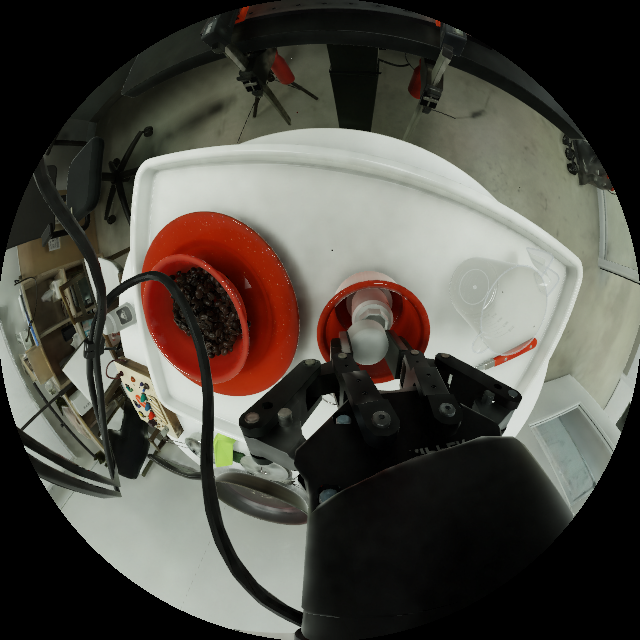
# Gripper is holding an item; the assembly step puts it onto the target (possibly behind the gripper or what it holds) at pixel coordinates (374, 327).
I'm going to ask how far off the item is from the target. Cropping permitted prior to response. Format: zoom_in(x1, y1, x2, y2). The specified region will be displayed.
zoom_in(310, 290, 410, 390)
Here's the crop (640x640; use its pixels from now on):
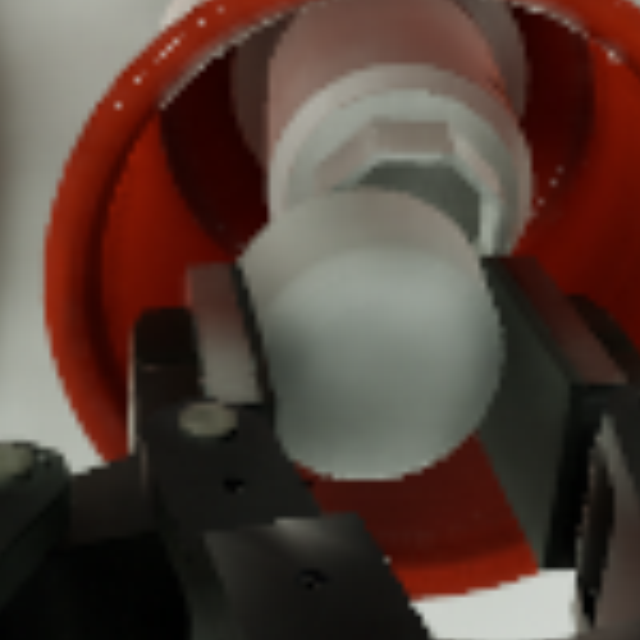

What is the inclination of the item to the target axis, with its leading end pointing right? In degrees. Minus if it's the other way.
-8

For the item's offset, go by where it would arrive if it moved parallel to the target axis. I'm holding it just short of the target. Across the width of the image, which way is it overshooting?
To the left.

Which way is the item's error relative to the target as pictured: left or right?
Left

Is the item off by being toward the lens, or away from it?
Away from the lens, 1.7 mm.

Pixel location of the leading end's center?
[355, 313]

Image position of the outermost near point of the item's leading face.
[338, 191]

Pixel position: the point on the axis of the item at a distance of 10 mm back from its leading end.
[370, 352]

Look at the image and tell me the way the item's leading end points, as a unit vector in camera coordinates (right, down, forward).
[0.01, -0.37, 0.93]

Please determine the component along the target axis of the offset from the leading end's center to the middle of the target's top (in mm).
14.1

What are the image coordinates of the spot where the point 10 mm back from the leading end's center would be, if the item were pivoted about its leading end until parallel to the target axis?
[358, 353]

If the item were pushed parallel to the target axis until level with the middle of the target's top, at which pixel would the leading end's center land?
[351, 262]

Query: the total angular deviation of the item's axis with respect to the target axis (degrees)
8
